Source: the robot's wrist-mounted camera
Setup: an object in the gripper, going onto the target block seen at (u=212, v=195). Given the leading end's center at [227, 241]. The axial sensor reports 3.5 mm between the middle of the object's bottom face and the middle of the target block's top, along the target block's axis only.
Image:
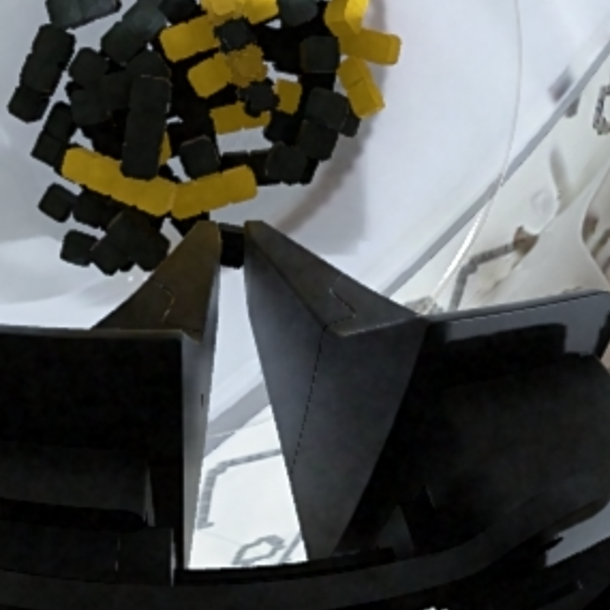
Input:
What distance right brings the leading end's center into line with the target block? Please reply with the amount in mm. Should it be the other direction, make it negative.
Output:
-2.4
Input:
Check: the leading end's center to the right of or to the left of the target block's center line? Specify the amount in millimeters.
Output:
Right, 2.4 mm
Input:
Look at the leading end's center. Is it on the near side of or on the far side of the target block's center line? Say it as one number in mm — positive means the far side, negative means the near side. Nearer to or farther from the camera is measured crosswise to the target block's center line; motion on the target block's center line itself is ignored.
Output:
10.5
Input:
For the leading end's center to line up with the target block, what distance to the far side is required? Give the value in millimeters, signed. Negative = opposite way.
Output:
-10.5
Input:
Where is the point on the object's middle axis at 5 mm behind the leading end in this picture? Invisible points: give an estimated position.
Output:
[229, 247]
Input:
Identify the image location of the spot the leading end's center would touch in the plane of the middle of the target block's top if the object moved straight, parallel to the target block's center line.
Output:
[227, 236]
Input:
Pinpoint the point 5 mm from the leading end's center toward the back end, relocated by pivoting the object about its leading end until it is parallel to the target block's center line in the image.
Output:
[228, 248]
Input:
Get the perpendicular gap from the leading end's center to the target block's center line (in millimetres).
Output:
10.8 mm
